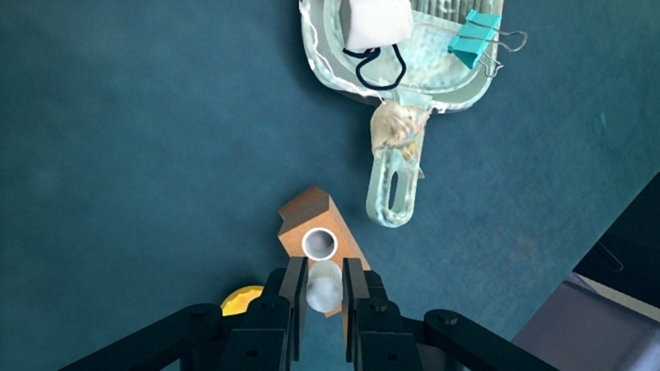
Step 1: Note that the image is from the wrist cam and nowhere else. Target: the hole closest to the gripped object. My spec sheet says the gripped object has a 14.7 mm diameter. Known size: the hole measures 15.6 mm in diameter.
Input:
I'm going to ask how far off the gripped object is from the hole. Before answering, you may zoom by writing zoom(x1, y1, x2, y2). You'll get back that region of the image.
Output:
zoom(280, 220, 380, 320)
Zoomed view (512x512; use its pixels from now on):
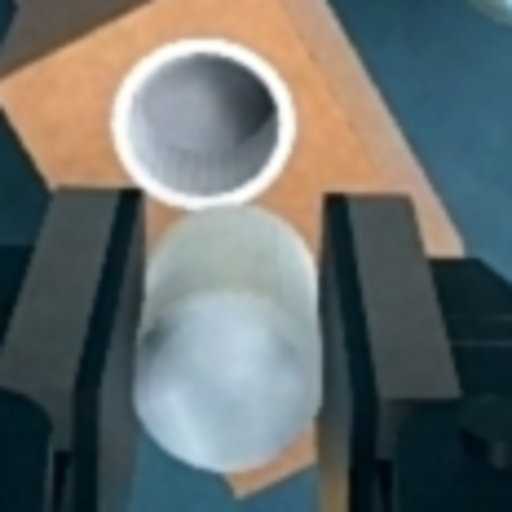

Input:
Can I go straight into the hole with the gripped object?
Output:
Not yet. Swing the gripped object's back end 3 degrees further from the camera, pivoting on its leading end. Shift the gripped object 3.4 mm to the left and 1.6 mm nearer to the camera. Then push it straight in.

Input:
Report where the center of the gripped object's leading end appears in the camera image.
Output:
(230, 280)

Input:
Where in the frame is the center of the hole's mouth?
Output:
(203, 125)

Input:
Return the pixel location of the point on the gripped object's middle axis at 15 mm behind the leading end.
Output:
(228, 352)

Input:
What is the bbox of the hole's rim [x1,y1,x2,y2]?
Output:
[127, 53, 279, 196]

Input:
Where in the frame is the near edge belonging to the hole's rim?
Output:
(207, 52)

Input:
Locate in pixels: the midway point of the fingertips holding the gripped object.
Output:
(229, 345)

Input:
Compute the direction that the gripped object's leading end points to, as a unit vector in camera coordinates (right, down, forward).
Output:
[0.00, -0.15, 0.99]

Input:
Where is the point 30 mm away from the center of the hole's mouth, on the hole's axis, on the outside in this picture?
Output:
(193, 245)

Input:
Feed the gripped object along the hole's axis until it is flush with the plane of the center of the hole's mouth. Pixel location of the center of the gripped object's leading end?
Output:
(235, 141)

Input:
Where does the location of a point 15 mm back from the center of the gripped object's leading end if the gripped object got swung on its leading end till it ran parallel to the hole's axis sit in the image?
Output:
(227, 362)
